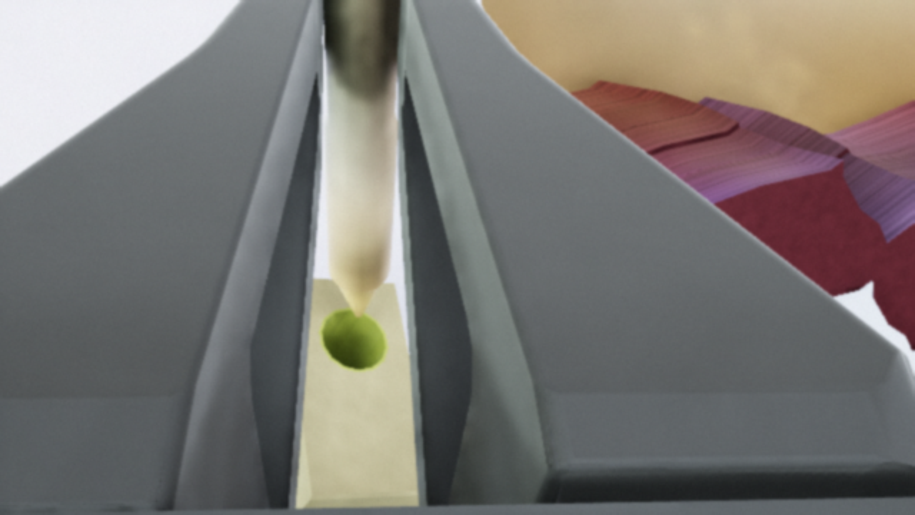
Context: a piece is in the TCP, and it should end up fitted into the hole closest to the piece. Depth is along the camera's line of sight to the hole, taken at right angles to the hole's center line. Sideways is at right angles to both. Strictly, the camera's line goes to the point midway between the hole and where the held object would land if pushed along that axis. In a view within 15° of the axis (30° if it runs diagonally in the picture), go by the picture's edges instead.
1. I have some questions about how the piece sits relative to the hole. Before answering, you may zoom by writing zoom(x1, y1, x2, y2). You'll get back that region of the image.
zoom(270, 180, 520, 430)
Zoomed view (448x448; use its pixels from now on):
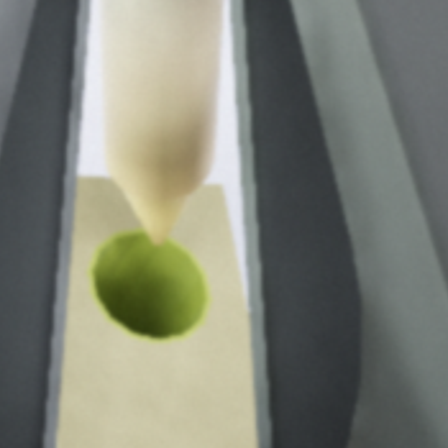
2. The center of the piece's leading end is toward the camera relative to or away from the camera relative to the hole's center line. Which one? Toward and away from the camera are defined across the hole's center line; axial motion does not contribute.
Away
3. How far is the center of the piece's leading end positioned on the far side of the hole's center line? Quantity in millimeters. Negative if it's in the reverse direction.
3.8
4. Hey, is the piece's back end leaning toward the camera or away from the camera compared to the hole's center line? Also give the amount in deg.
Toward, 10 deg
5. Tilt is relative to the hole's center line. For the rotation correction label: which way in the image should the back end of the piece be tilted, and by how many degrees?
Right, 18°
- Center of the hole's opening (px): [150, 285]
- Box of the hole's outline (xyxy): [93, 233, 206, 339]
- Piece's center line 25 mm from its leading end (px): [160, 69]
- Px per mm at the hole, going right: 11.0
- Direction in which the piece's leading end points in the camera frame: [-0.09, 0.59, 0.80]
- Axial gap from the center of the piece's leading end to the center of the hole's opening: 1.2 mm
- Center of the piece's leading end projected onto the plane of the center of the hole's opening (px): [153, 246]
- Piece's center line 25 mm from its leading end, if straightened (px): [267, 86]
